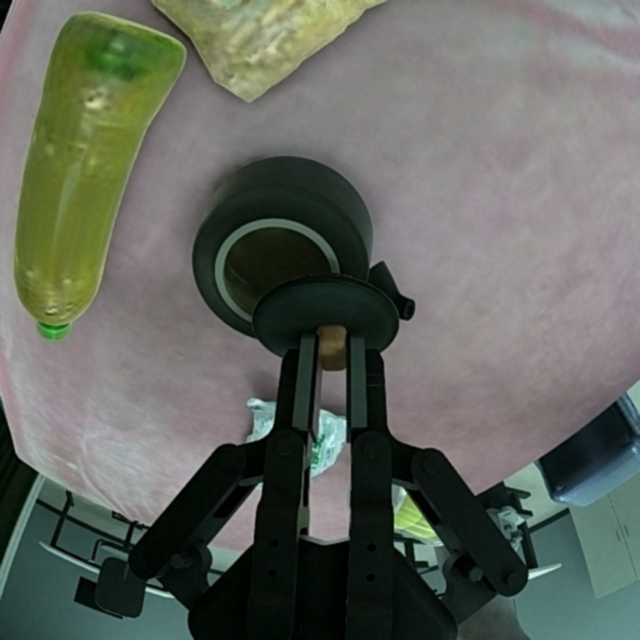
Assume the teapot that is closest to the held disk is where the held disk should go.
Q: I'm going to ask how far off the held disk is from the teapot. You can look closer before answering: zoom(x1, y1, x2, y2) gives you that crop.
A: zoom(180, 130, 500, 450)
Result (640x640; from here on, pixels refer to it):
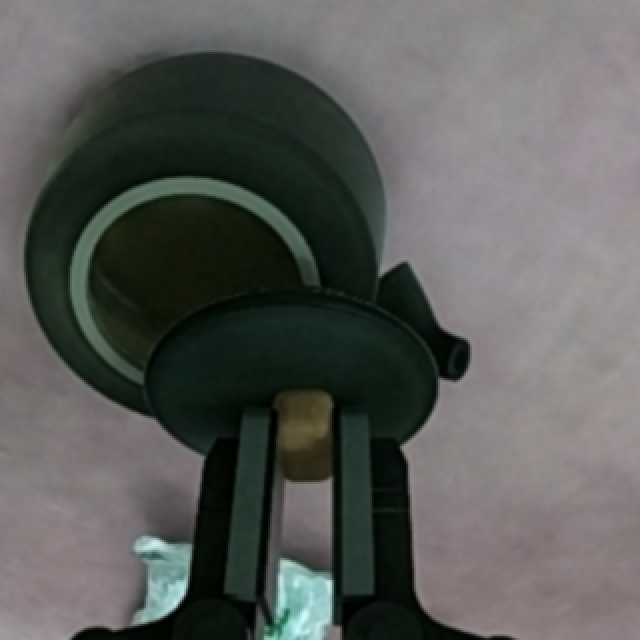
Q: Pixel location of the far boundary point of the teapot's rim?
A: [185, 387]
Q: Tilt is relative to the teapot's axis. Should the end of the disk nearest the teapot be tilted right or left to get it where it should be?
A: right
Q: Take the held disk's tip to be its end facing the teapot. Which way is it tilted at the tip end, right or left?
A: left
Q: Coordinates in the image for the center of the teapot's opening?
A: [192, 298]
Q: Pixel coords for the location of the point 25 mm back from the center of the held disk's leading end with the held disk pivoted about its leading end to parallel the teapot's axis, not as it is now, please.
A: [290, 429]
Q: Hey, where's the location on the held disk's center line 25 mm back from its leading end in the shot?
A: [289, 453]
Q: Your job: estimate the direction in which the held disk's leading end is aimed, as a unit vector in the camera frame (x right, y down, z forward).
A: [0.02, -0.80, 0.61]
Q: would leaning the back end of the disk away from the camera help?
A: no
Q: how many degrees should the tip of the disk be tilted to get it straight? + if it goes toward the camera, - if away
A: -16.1°
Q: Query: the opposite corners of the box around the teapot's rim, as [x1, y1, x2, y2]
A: [85, 194, 303, 387]
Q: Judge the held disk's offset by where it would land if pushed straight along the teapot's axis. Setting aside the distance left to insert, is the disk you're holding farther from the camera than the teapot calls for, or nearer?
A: Farther
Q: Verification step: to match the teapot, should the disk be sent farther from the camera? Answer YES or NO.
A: NO
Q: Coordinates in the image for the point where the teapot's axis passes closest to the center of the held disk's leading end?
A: [184, 328]
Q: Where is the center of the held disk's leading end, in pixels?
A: [291, 352]
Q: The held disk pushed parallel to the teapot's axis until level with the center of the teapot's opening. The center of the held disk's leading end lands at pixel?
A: [291, 321]
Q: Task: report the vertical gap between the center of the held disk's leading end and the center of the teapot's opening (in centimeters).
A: 1.3 cm
